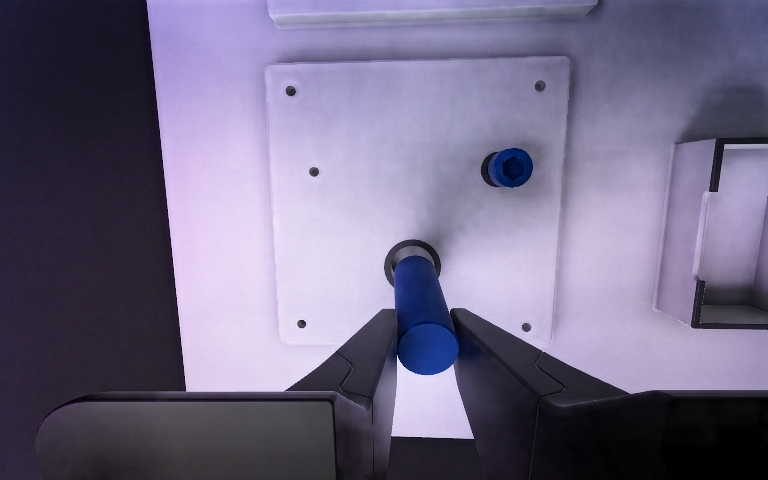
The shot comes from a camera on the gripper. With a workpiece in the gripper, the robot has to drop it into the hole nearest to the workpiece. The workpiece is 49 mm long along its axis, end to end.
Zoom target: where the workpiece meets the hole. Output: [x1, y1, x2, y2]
[310, 220, 490, 400]
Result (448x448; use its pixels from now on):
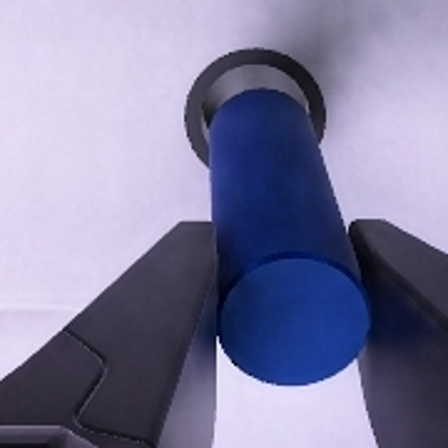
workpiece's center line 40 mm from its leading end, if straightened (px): [270, 228]
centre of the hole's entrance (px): [254, 117]
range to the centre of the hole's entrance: 14.4 cm
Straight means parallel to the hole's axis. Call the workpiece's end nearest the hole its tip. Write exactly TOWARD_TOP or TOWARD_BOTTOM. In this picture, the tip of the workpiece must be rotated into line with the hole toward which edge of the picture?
TOWARD_BOTTOM
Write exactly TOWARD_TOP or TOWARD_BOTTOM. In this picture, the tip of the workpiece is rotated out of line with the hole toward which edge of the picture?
TOWARD_TOP
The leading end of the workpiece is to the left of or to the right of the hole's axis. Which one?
right
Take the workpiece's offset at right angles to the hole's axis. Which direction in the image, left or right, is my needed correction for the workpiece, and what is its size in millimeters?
Left, 1 mm
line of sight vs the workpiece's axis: 23°
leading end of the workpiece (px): [260, 136]
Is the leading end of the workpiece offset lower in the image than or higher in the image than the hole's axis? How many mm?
lower, 2 mm
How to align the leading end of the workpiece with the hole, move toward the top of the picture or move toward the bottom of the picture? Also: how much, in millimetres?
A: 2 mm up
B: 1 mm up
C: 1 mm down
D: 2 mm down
A
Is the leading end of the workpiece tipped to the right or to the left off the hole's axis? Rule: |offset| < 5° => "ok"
ok
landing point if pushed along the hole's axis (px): [260, 130]
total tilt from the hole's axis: 9°
